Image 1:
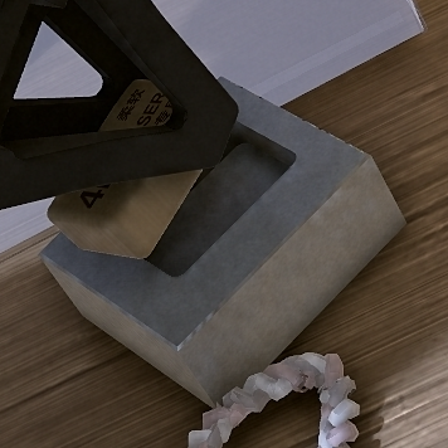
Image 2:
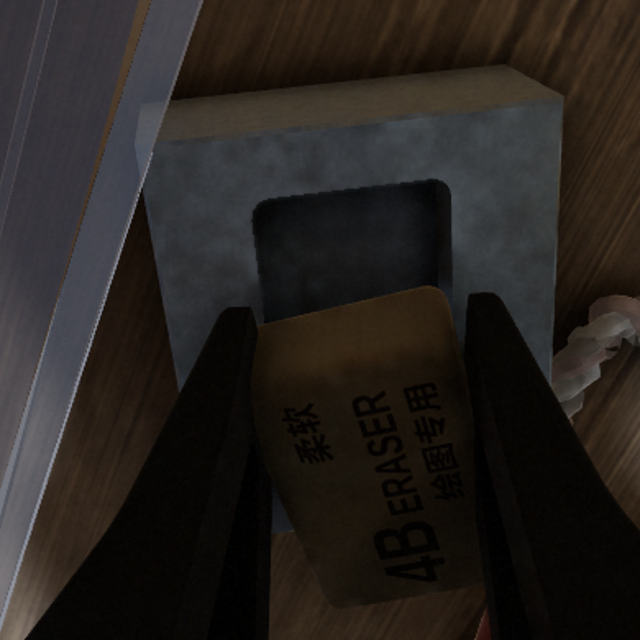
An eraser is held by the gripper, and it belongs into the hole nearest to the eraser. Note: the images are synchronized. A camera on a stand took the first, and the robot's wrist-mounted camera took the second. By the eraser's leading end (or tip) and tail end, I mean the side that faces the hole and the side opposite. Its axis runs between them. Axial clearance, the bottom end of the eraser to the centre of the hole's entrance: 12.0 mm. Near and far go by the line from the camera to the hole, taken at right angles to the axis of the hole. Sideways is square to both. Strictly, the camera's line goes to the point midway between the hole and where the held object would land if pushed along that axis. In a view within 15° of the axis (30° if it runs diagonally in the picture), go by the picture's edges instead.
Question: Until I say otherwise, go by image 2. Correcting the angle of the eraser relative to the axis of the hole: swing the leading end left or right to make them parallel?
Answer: left

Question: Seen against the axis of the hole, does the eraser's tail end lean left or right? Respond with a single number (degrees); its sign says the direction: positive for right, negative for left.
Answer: -12

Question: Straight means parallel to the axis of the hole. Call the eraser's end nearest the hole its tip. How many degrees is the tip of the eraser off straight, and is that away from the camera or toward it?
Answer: 5°, toward the camera

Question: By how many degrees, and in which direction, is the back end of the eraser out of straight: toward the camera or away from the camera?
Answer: 5°, away from the camera

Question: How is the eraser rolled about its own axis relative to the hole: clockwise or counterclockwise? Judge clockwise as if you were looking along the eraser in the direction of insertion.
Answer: counterclockwise

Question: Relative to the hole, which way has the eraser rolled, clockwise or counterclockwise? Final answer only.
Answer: counterclockwise

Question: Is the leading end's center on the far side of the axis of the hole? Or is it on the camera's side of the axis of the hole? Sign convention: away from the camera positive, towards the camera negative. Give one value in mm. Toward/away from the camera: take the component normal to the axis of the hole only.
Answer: 7.5

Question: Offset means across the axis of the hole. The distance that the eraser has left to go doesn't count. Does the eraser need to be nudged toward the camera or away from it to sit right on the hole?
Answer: Toward it
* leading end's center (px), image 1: [157, 185]
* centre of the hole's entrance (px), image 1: [203, 196]
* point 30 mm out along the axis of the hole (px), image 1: [148, 107]
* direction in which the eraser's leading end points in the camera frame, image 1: [0.58, 0.58, 0.58]
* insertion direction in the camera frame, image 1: [0.38, 0.62, 0.69]
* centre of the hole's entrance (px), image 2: [360, 330]
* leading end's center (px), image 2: [380, 423]
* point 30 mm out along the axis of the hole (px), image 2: [409, 446]
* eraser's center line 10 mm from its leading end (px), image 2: [382, 475]
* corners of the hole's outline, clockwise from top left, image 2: [249, 200], [451, 176], [454, 439], [281, 464]
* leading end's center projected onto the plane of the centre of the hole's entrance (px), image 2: [364, 379]
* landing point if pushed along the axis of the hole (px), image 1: [179, 220]

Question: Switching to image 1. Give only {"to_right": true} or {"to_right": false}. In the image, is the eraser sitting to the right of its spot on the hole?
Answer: {"to_right": false}

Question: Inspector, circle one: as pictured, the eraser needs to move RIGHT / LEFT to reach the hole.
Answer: Right
